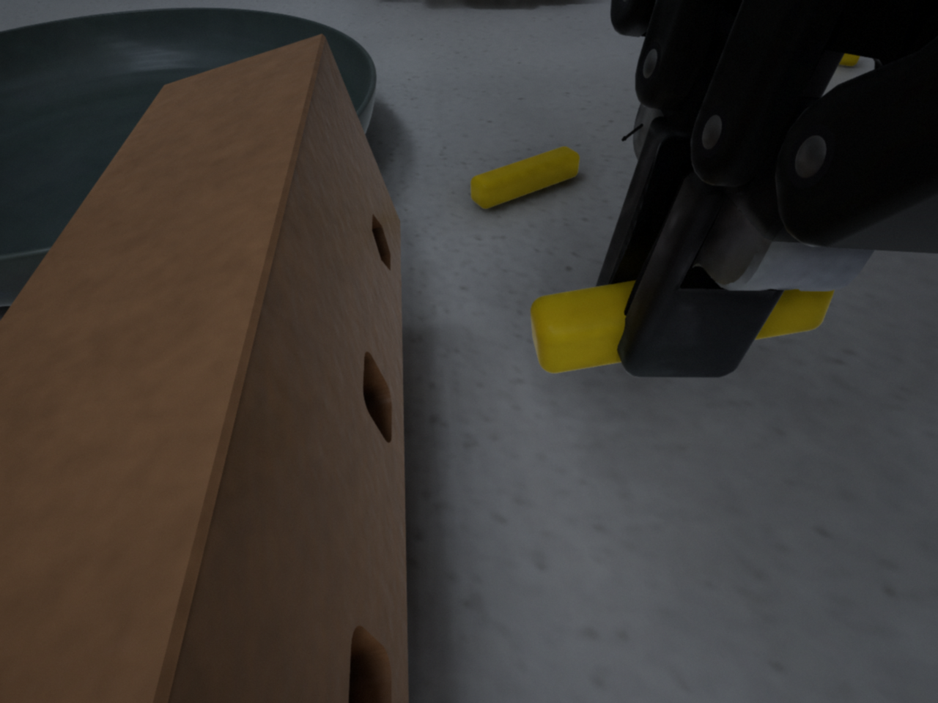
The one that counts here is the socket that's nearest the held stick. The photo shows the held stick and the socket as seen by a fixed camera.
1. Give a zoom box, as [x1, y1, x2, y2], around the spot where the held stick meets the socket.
[250, 120, 650, 520]
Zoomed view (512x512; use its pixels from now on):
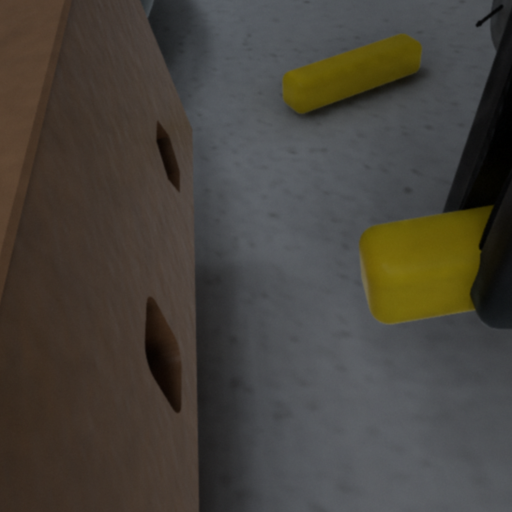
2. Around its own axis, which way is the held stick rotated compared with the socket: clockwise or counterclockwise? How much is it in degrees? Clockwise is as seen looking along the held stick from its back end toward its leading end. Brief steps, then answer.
Across its leading end, its midline runs from (361, 249) to (366, 304)
Matched to the socket, that would run from (361, 249) to (366, 304)
So it's rolled about 0°
Final answer: 0°
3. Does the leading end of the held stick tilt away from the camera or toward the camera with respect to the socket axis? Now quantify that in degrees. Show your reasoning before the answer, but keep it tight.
If it were straight, the held stick would be seen about 90° from end-on
It's seen about 95° from end-on
Its back end leans 95 - 90 = 5° away from the camera, so its leading end points toward the camera
Final answer: 5° toward
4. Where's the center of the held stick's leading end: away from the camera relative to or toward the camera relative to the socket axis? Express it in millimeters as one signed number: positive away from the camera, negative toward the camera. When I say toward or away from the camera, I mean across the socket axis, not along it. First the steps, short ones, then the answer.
Leading end at (363, 277), socket at (164, 354)
Gap along the axis ≈ 30.6 mm
Pushed straight in, it lands at (164, 328)
Its miss has a component of 6.4 px away from the camera
Scale that way ≈ 1.86 px/mm
Offset = 6.4 / 1.86 = 3.4 mm
Final answer: 3.4
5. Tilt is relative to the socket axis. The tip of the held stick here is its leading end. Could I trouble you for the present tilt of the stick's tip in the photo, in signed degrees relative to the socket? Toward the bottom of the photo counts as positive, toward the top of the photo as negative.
-4°
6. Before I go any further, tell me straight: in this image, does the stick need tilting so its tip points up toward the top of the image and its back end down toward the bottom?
No
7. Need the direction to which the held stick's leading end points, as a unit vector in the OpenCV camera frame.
[-0.99, 0.17, 0.02]
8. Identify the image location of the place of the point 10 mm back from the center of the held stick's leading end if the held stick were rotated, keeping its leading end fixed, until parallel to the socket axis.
(431, 260)
